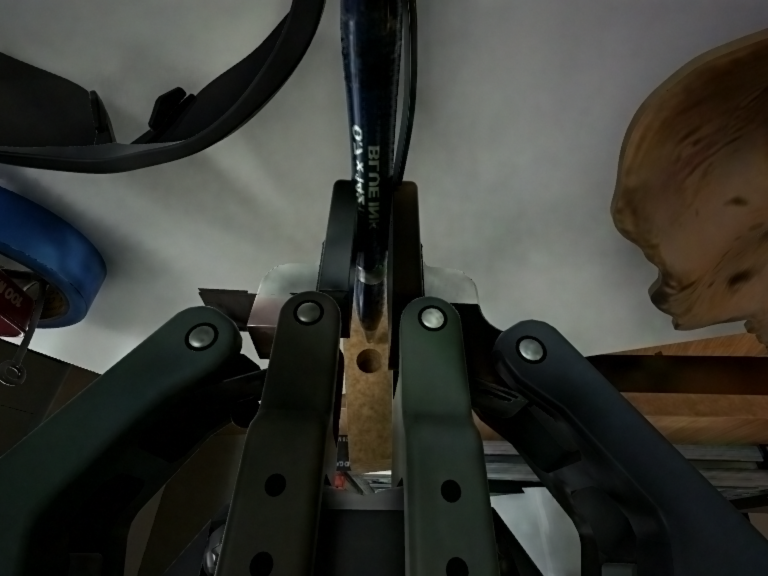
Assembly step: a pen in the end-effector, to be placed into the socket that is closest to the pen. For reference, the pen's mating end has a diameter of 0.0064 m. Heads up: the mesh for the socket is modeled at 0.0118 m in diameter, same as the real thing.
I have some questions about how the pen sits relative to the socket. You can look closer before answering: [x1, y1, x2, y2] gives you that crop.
[320, 300, 420, 400]
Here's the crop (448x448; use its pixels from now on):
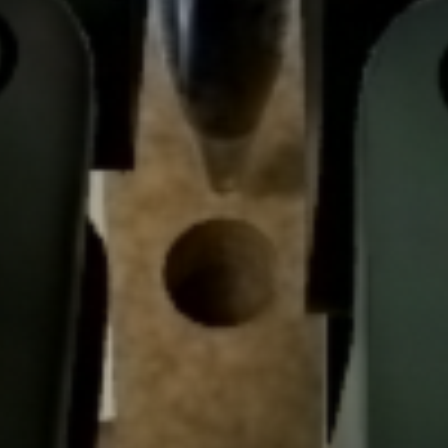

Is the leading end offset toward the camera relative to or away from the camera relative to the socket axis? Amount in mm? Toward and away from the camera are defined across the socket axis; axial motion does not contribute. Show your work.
Leading end at (223, 184), socket at (222, 271)
Gap along the axis ≈ 5.0 mm
Pushed straight in, it lands at (223, 206)
Its miss has a component of 65.2 px away from the camera
Scale that way ≈ 9.13 px/mm
Offset = 65.2 / 9.13 = 7.1 mm
=> 7.1 mm away

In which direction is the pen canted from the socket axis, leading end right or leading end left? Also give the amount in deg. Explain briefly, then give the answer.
Leading end at (223, 184)
20 mm back along its center line: (223, 84)
If it were straight, that would be at (219, 83)
The difference has a component of 4.0 px right
At about 11.13 px/mm, that's 4.0 / 11.13 = 0.4 mm
Its rear end leans asin(0.4 / 20) = 1° that way, so its leading end points left
=> 1° left
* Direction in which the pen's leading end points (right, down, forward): [-0.03, 0.56, 0.82]
